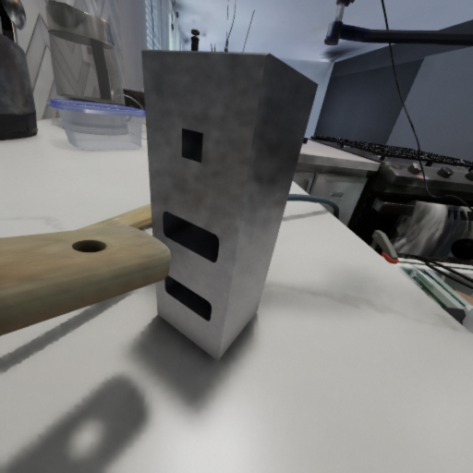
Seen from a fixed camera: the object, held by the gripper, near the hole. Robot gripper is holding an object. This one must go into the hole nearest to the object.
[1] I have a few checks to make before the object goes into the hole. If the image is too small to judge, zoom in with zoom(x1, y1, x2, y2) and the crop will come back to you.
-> zoom(30, 120, 290, 380)
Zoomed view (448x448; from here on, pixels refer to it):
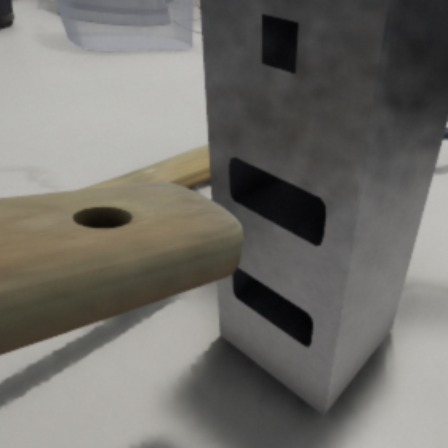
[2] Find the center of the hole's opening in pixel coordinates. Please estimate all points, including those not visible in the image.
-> x=273, y=200
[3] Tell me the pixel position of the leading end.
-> x=214, y=219
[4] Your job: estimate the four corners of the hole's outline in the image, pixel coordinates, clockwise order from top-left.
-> x=228, y=153, x=327, y=201, x=322, y=249, x=230, y=198
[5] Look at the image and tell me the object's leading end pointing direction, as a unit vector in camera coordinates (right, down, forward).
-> [0.56, -0.14, 0.82]
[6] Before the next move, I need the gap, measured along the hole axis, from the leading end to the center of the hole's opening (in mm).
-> 14.8 mm
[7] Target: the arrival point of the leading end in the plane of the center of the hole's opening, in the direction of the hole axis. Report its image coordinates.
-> x=270, y=193
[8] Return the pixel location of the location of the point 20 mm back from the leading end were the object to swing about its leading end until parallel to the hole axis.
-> x=104, y=271
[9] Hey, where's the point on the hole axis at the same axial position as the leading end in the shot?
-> x=218, y=227
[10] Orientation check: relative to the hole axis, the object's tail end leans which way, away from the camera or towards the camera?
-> Towards
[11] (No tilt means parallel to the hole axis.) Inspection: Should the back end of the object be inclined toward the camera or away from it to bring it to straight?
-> The back end should be inclined 5° away from the camera.
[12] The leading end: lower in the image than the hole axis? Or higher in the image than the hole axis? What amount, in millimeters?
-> Higher, 1.6 mm
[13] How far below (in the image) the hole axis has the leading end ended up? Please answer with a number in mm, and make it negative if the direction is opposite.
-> -1.6
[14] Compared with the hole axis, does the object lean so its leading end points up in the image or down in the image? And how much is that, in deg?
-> Down, 12°
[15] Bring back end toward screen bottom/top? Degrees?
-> Toward screen bottom, 12°
